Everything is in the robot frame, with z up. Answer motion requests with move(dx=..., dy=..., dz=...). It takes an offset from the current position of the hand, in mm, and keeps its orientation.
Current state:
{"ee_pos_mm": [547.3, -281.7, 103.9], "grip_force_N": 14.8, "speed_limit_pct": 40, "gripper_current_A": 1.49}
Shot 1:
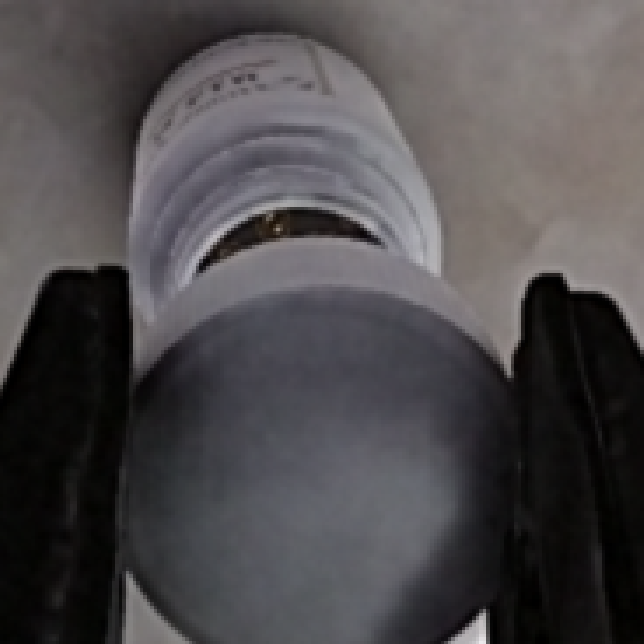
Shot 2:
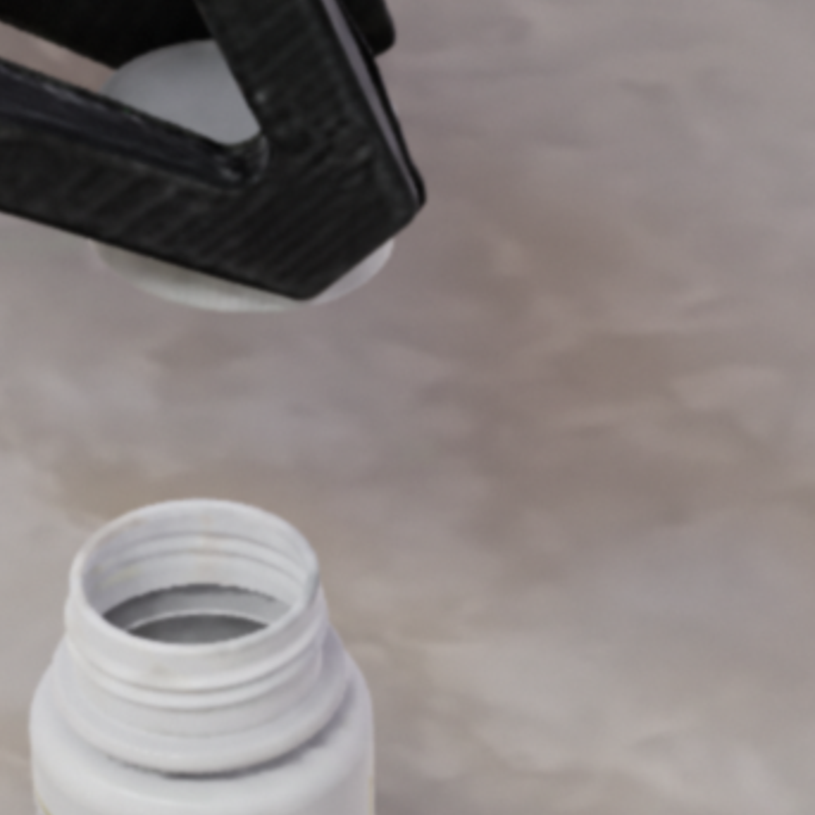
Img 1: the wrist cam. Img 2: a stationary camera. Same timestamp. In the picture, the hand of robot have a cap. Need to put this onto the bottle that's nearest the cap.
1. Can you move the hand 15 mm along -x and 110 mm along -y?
move(dx=-15.0, dy=-110.0, dz=0.0)
